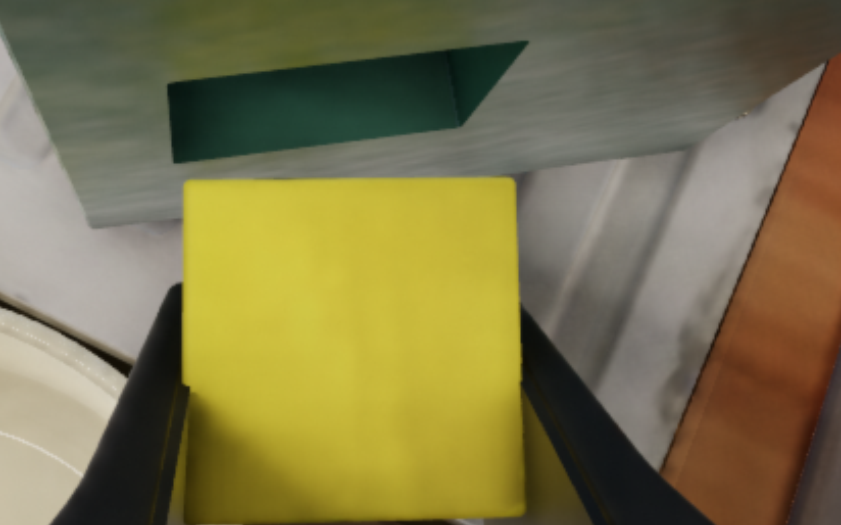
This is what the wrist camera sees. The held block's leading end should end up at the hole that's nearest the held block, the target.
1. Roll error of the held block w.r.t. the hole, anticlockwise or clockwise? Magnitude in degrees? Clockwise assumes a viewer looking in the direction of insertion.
2.9 degrees anticlockwise

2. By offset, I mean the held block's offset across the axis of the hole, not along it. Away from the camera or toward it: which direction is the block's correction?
Toward the camera.

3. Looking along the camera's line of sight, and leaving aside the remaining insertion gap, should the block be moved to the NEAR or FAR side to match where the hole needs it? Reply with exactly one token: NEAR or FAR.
NEAR

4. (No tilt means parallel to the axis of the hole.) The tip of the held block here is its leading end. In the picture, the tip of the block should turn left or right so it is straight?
left

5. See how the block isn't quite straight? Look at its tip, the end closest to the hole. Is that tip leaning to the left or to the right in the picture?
Right

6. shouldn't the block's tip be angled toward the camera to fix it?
no

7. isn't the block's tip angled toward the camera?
yes

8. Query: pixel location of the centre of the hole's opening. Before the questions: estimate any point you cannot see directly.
[334, 108]

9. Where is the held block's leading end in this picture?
[340, 193]

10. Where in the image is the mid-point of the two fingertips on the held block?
[325, 301]

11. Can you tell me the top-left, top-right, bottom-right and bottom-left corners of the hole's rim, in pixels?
[166, 82], [531, 39], [461, 127], [173, 164]

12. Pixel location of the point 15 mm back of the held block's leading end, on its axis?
[343, 349]

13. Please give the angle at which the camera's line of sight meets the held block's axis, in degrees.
84.2

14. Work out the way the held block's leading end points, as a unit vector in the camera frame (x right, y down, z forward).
[-0.02, -0.99, 0.15]

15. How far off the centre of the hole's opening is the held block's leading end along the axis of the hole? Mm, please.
6.1 mm

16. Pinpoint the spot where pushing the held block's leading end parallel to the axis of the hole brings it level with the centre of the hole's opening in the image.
[331, 133]

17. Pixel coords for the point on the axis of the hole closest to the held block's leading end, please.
[344, 173]

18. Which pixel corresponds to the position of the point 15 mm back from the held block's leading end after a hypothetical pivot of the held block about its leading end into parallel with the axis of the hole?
[364, 346]

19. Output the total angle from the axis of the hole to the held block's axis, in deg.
9.1
